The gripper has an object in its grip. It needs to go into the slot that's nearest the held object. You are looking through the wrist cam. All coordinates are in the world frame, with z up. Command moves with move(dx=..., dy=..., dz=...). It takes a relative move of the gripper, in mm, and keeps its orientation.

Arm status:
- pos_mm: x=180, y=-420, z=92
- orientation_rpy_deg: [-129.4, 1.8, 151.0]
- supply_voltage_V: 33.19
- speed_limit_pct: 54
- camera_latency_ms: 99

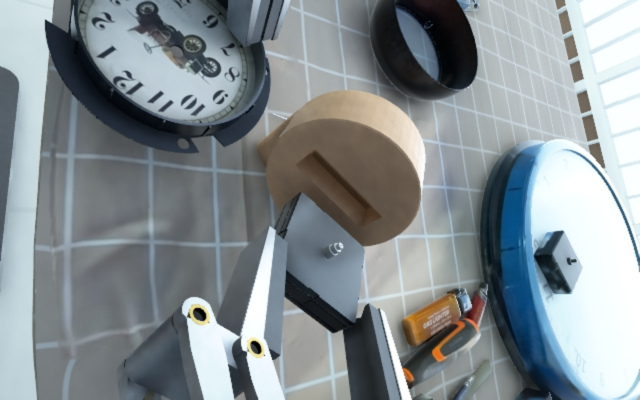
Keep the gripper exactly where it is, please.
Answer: move(dx=0, dy=0, dz=0)
